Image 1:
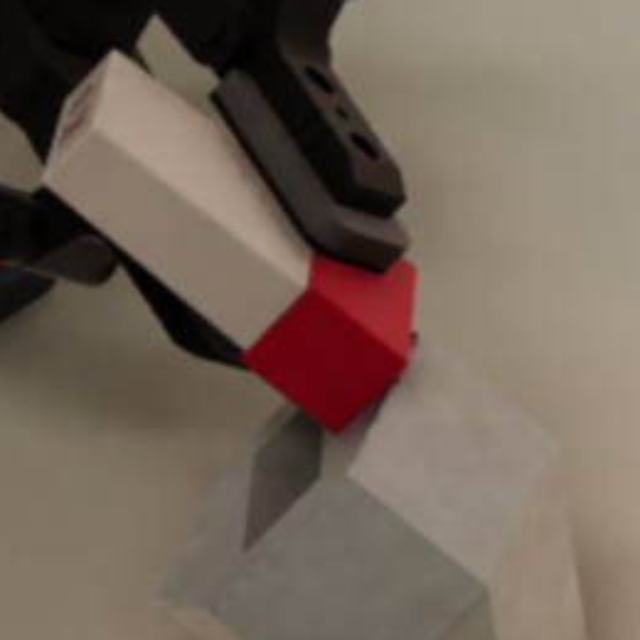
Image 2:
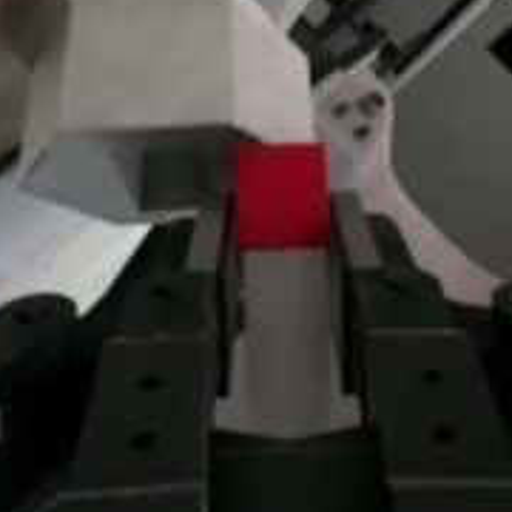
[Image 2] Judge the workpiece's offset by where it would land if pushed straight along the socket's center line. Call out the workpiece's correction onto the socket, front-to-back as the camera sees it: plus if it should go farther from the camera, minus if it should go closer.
+5 mm
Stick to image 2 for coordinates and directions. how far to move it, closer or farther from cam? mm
farther, 5 mm
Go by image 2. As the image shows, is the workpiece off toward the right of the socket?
Yes
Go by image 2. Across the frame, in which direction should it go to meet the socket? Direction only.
left
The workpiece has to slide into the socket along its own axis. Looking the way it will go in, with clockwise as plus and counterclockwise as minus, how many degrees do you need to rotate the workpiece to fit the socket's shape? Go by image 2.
-2°
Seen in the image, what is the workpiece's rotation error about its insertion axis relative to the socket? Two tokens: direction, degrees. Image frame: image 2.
clockwise 2
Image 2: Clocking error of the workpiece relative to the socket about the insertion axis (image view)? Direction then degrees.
CW 2 deg
